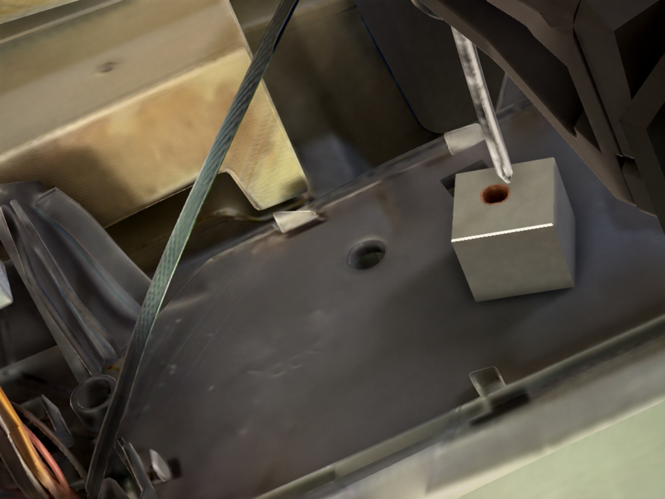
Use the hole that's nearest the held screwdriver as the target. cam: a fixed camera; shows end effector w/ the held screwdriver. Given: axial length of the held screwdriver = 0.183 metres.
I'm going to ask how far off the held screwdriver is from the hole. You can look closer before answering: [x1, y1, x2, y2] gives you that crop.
[430, 80, 580, 230]
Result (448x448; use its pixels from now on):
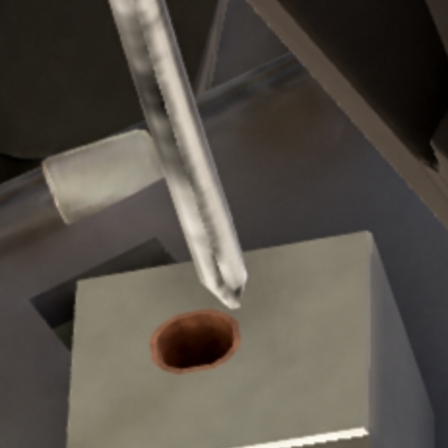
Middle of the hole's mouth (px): (194, 341)
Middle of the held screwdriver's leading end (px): (234, 305)
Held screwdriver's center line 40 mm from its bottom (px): (152, 64)
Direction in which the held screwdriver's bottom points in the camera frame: [0.24, 0.48, 0.84]
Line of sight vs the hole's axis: 47°
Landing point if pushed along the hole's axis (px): (242, 327)
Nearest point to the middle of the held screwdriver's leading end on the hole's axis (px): (186, 319)

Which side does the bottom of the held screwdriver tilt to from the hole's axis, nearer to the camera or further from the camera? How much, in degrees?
Further, 15°

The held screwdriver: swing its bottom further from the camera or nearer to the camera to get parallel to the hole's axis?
Nearer

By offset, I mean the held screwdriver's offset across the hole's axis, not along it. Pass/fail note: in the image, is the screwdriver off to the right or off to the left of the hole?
Off to the right

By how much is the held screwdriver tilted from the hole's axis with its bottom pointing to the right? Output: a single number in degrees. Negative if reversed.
-1
